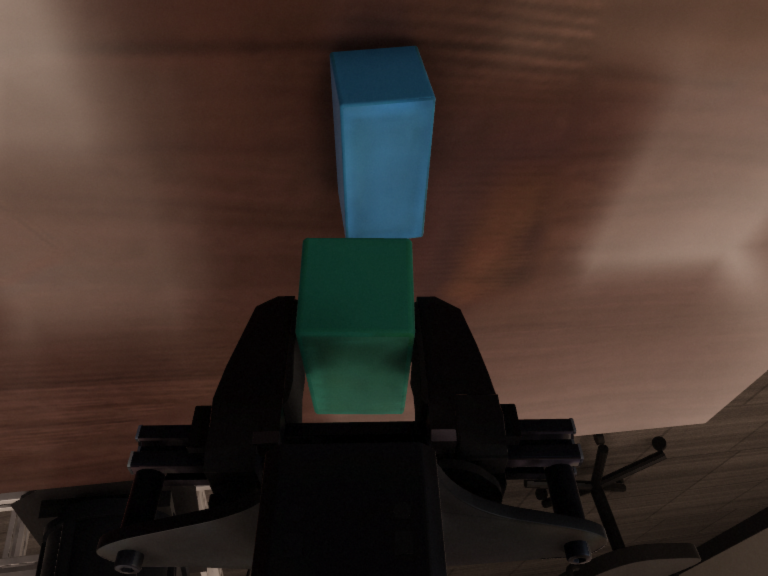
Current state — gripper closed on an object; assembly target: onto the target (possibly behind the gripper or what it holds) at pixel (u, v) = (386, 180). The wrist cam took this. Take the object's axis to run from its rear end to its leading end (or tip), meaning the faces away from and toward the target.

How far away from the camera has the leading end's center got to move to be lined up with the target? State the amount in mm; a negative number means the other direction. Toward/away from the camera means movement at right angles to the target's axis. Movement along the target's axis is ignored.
-11

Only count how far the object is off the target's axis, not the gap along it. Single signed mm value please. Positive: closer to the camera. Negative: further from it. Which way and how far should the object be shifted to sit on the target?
11

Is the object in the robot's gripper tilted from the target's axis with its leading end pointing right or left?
Right

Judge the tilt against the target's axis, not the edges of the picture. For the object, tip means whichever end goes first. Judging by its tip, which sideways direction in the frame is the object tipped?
Right

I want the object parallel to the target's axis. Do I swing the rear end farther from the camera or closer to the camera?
Closer

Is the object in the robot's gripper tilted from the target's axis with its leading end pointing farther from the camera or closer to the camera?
Closer

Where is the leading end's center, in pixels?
[359, 293]

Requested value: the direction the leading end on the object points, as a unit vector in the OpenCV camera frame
[-0.01, -0.86, 0.50]

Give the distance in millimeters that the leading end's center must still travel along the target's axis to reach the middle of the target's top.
35 mm

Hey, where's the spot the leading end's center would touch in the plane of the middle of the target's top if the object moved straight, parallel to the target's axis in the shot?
[345, 213]

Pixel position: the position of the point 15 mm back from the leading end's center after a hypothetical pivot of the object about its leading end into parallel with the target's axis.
[366, 333]

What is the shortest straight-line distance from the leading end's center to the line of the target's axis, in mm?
19
